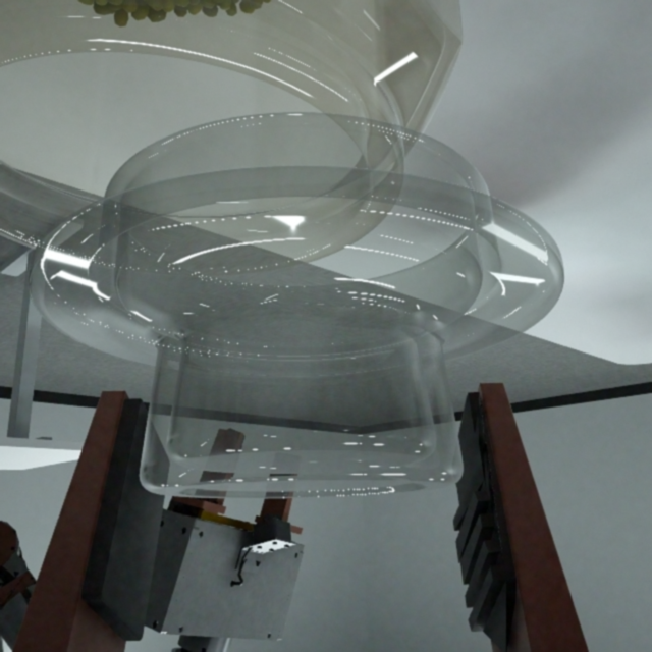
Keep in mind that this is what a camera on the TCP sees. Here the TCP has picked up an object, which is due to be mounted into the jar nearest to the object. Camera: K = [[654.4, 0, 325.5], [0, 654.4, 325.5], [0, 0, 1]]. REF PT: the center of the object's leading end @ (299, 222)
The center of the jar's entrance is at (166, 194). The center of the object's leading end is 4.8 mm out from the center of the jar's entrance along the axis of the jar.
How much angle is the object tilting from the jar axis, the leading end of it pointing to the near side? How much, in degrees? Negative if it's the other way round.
-1

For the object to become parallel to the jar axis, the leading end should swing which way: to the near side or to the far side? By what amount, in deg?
1 degree to the near side

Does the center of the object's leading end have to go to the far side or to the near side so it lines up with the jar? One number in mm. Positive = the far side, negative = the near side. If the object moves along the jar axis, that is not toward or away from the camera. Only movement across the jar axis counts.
-0.3

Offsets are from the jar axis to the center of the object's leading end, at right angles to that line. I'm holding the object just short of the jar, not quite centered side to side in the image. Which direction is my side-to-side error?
Rightward.

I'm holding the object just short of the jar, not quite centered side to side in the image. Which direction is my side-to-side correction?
Leftward.

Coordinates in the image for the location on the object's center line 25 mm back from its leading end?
(301, 337)

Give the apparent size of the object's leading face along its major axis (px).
386

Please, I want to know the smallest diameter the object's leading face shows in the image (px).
180

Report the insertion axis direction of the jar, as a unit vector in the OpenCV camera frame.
[-0.02, -0.96, 0.28]

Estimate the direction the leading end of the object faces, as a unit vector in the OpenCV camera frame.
[-0.02, -0.95, 0.30]

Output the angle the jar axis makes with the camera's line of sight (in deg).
63

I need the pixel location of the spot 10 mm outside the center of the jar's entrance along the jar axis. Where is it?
(164, 239)

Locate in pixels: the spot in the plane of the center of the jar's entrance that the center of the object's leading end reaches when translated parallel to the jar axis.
(299, 201)

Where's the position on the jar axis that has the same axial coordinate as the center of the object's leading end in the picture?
(165, 216)

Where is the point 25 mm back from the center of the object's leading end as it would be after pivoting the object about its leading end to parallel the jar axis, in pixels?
(300, 338)

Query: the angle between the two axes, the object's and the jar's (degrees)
1
